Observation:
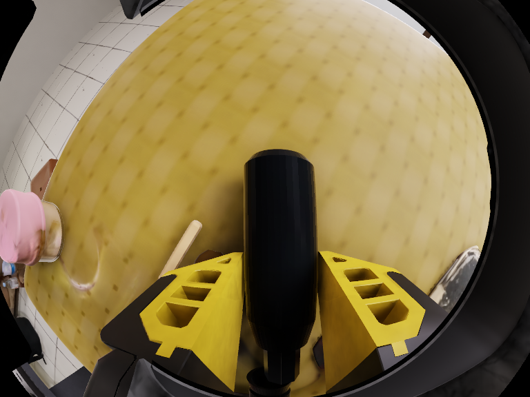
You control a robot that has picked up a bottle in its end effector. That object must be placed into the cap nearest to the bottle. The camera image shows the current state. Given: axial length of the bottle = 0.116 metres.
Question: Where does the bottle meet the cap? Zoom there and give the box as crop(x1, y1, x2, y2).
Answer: crop(210, 227, 380, 397)
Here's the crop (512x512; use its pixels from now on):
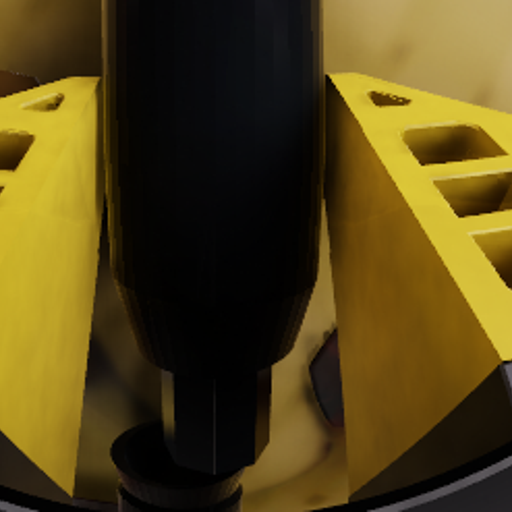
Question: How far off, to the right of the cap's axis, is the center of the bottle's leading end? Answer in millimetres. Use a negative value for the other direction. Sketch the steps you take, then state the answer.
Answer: Leading end at (216, 443), cap at (181, 451)
Gap along the axis ≈ 4.4 mm
Pushed straight in, it lands at (215, 460)
Its miss has a component of 34.6 px right
Scale that way ≈ 5.43 px/mm
Offset = 34.6 / 5.43 = 6.4 mm
=> 6.4
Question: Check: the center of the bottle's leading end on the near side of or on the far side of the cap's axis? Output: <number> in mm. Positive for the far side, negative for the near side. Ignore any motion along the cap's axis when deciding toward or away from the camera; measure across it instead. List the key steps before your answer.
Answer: Leading end at (216, 443), cap at (181, 451)
Gap along the axis ≈ 4.4 mm
Pushed straight in, it lands at (215, 460)
Its miss has a component of 8.6 px to the near side
Scale that way ≈ 3.1 px/mm
Offset = 8.6 / 3.1 = 2.8 mm
=> -2.8
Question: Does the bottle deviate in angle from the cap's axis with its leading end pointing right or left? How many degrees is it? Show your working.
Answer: Leading end at (216, 443)
50 mm back along its center line: (218, 201)
If it were straight, that would be at (223, 202)
The difference has a component of 5.3 px left
At about 6.28 px/mm, that's 5.3 / 6.28 = 0.8 mm
Its back end leans asin(0.8 / 50) = 1° that way, so its leading end points right
=> right, 1°
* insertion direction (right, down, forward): [0.00, 0.99, -0.15]
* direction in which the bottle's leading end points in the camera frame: [0.02, 0.99, -0.15]
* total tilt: 1°
